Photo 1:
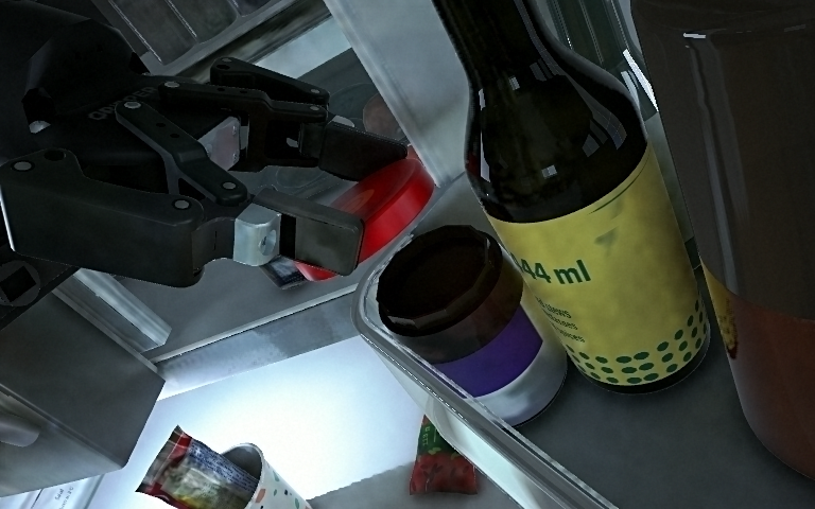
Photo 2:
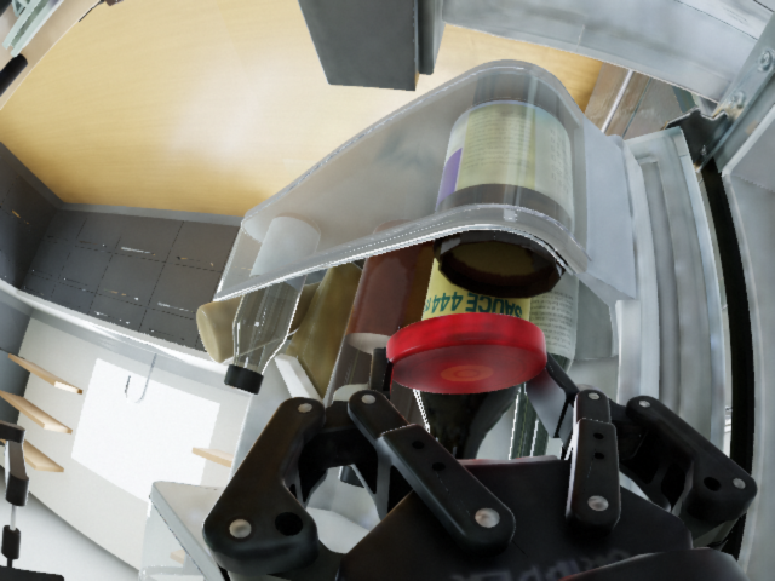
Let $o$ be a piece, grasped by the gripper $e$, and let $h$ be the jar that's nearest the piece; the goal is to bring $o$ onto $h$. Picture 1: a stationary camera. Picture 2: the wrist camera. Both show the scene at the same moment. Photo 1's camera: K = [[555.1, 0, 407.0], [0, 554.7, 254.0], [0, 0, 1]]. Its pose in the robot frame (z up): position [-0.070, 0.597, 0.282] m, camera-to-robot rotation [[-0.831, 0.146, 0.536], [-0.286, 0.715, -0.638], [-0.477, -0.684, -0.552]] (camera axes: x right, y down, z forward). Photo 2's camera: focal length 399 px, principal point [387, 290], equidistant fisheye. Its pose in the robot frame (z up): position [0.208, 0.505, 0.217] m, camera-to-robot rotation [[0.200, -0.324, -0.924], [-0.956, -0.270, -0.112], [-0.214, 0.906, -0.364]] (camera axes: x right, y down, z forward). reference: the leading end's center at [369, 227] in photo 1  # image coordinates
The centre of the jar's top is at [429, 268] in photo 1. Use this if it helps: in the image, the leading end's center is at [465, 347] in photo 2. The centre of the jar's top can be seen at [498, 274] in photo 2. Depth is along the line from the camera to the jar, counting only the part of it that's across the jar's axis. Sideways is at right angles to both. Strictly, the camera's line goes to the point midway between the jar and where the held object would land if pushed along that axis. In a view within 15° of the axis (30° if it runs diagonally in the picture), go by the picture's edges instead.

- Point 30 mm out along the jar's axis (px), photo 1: [397, 220]
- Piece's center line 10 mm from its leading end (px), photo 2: [466, 371]
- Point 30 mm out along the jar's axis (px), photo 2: [490, 336]
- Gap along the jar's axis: 39 mm
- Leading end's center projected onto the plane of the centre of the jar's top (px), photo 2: [478, 262]
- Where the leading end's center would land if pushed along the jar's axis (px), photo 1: [414, 289]
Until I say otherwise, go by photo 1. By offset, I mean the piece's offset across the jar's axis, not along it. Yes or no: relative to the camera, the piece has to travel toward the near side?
No
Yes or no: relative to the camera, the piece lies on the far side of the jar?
No
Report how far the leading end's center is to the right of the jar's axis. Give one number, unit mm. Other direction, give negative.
-11
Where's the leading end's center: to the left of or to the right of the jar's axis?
Left
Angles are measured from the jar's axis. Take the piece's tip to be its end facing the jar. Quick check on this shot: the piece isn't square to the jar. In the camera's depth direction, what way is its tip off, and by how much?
Toward the camera, 13°
